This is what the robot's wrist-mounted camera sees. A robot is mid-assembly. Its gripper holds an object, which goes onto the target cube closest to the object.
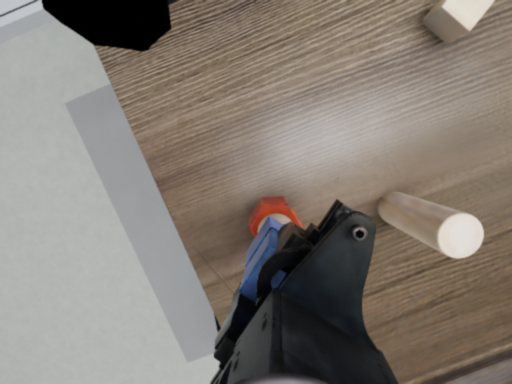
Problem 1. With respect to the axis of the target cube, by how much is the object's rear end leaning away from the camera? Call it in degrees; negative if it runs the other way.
-2
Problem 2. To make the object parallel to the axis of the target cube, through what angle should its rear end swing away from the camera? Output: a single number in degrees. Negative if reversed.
2
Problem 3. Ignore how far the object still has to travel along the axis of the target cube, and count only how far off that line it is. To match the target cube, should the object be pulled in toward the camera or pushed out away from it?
Pulled in
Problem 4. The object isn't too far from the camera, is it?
Yes, it is.
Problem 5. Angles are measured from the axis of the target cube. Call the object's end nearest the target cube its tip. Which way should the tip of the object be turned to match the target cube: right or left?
Left
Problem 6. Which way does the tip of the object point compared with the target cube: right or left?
Right
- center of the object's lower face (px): (278, 263)
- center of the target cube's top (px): (278, 258)
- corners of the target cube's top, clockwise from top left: (271, 225), (311, 250), (284, 291), (244, 267)
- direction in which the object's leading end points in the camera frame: [0.07, -0.12, 0.99]
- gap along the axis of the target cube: 3.1 mm
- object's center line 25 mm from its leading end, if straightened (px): (282, 281)
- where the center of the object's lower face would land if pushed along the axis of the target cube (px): (277, 261)
